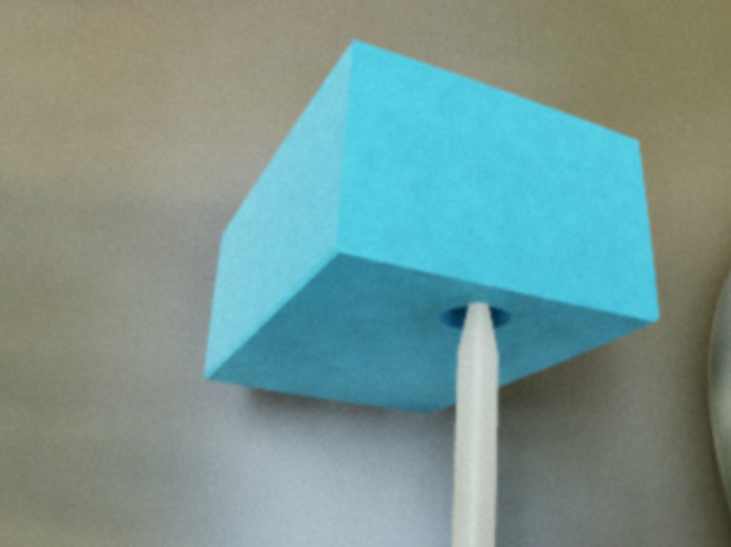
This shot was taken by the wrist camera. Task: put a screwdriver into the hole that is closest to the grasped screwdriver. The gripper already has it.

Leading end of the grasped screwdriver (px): (478, 305)
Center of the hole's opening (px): (475, 318)
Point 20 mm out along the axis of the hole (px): (475, 475)
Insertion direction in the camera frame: [0.02, -0.90, 0.44]
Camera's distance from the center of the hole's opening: 9.8 cm
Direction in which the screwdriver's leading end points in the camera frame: [0.04, -0.91, 0.41]
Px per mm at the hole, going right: 7.9
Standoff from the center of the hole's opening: 0.7 mm
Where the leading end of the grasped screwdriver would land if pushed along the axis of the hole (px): (478, 299)
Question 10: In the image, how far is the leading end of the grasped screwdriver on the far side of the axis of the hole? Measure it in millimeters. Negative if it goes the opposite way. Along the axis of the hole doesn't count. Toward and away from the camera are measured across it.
-6.6
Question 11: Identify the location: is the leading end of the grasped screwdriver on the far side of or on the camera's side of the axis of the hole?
Camera's side
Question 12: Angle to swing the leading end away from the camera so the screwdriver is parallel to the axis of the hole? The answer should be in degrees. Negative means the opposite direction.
2
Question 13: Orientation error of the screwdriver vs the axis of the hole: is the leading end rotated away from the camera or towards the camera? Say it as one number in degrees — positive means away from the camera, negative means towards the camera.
-2
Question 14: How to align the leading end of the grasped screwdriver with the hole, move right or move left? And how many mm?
Left, 0.4 mm
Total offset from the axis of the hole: 6.6 mm
